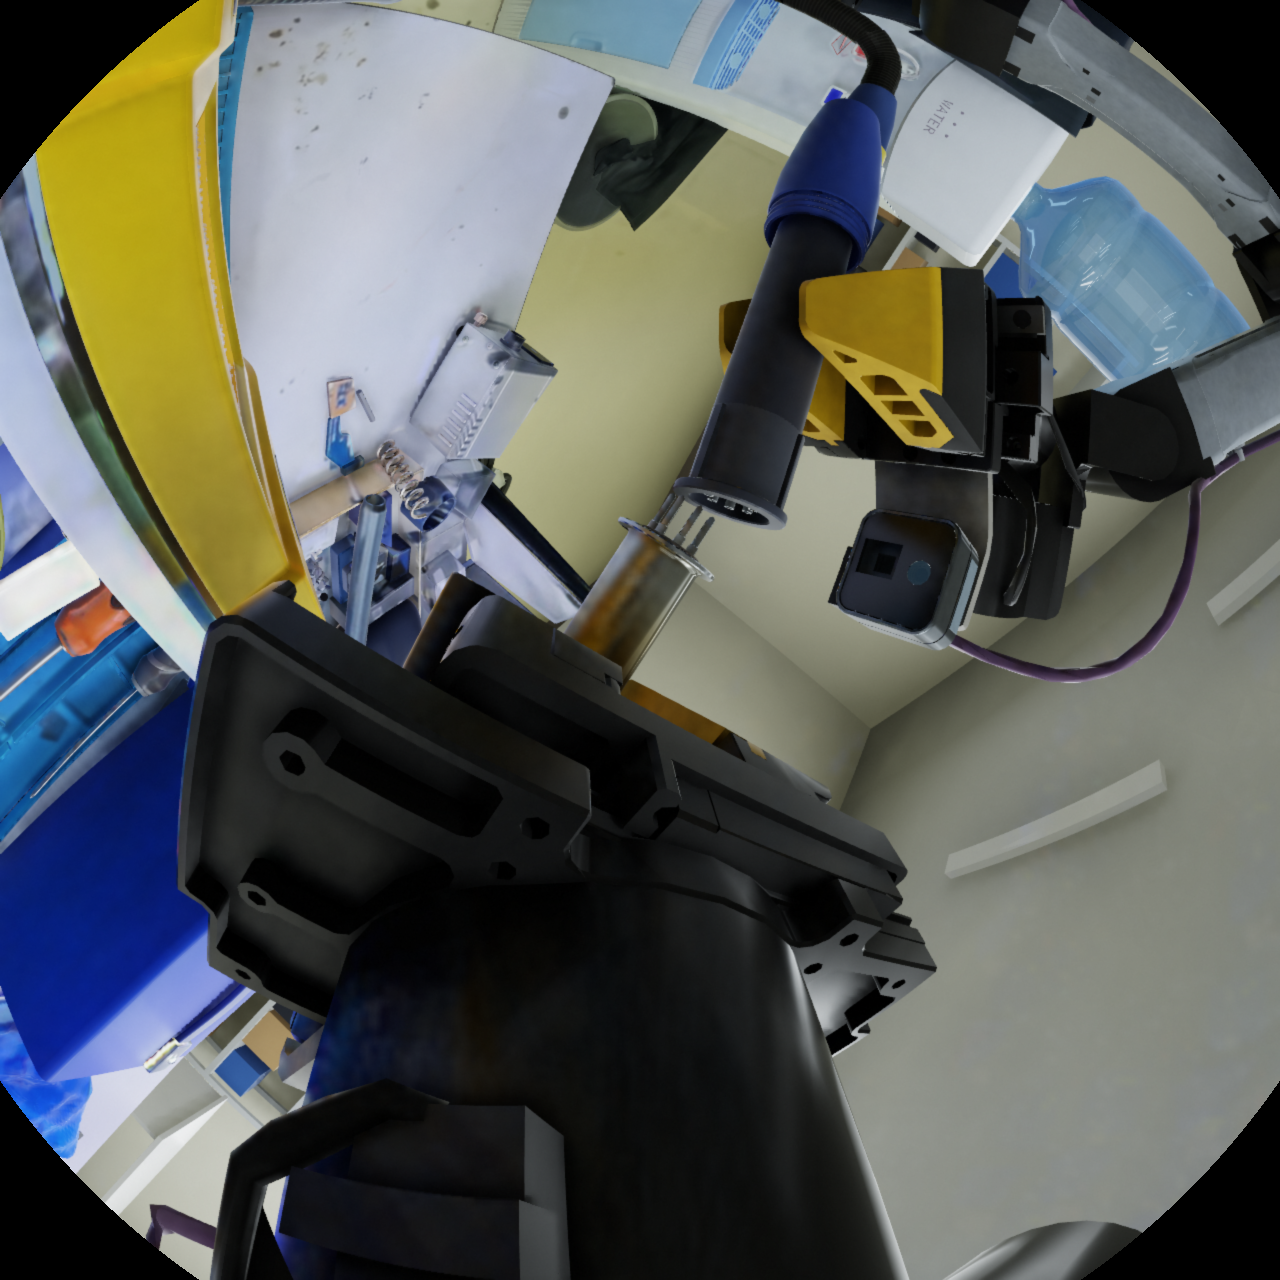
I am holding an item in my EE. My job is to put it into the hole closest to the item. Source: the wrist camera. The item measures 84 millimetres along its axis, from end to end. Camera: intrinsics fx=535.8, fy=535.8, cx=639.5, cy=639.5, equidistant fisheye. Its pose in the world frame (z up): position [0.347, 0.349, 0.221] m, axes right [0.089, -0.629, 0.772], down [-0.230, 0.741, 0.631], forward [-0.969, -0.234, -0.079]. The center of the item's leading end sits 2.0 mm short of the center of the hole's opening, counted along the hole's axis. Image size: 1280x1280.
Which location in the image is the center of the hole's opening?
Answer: (728, 509)
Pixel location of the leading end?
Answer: (694, 506)
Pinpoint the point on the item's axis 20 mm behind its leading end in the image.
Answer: (651, 571)
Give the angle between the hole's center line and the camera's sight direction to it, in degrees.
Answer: 79
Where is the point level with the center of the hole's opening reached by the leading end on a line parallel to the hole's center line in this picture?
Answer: (696, 499)
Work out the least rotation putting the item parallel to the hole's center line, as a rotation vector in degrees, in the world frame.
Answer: [13, 4, 2]
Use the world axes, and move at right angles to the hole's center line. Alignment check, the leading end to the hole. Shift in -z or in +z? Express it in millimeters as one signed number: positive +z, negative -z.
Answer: 8
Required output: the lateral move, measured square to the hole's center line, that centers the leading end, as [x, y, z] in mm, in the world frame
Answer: [2.6, -2.1, 8.1]
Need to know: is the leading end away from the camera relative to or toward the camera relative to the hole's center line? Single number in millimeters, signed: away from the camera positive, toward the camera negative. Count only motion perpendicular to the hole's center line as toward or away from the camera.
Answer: 2
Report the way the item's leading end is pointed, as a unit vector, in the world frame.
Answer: [0.32, -0.94, -0.10]
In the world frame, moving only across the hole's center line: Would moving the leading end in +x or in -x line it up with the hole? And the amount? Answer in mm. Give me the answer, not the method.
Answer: 3 mm +x
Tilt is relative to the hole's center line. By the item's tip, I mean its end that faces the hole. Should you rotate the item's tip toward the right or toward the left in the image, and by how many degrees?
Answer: Toward the left, 14°
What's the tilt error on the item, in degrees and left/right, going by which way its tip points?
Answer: 14° right
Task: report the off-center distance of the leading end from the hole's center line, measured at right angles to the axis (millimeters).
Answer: 9
